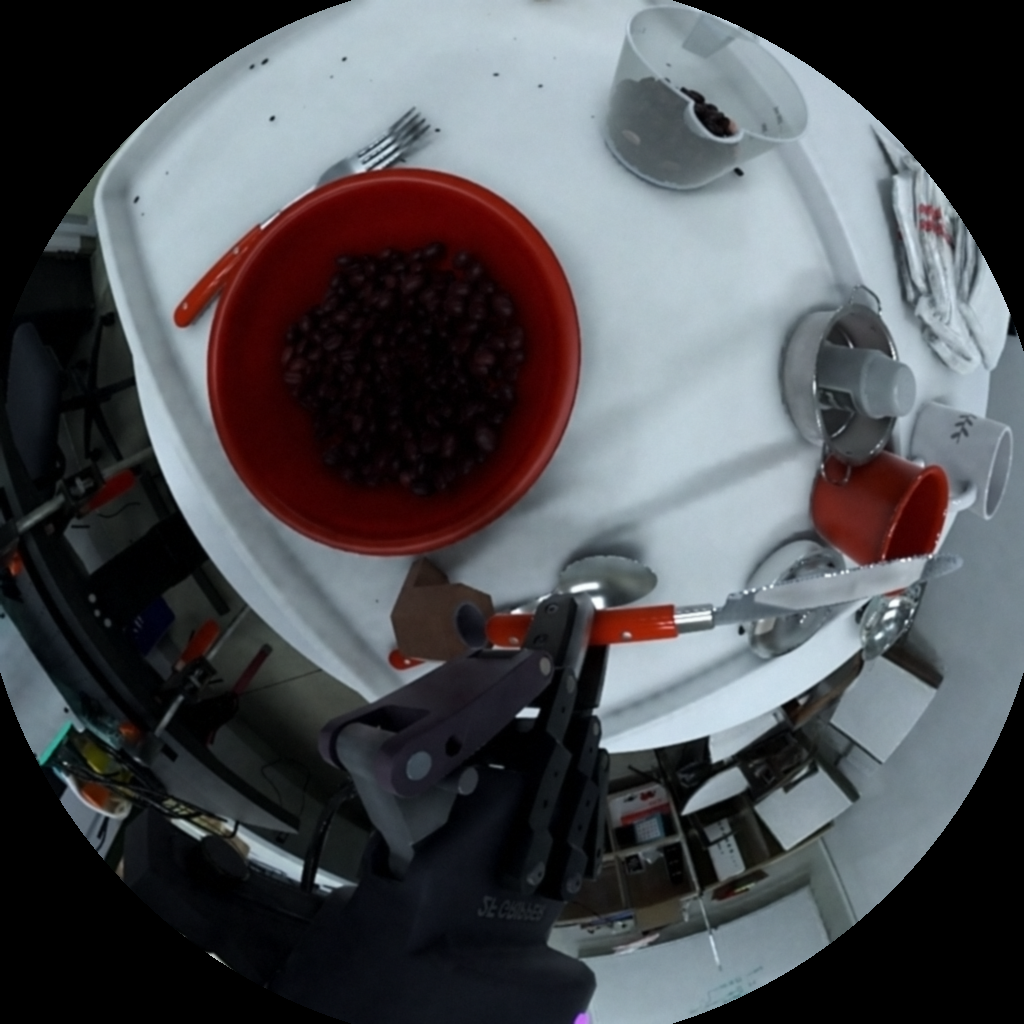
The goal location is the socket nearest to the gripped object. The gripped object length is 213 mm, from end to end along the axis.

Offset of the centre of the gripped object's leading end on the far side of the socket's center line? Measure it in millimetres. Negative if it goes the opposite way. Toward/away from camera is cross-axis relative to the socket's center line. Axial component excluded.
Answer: 8.6

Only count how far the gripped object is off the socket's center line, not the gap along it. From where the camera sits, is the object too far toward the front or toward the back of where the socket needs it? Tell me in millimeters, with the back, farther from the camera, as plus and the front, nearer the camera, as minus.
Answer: +8.6 mm

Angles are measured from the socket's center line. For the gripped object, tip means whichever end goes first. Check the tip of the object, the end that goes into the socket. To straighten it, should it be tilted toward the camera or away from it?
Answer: Away from it
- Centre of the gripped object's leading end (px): [488, 631]
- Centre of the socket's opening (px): [472, 626]
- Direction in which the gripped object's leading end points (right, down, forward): [-0.84, 0.18, 0.51]
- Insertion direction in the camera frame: [-0.80, 0.20, 0.57]
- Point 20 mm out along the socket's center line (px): [506, 626]
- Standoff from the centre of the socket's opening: 2.6 mm
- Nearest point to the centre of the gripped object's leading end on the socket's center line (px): [476, 626]
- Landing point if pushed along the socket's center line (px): [484, 631]
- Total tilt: 4.3 degrees
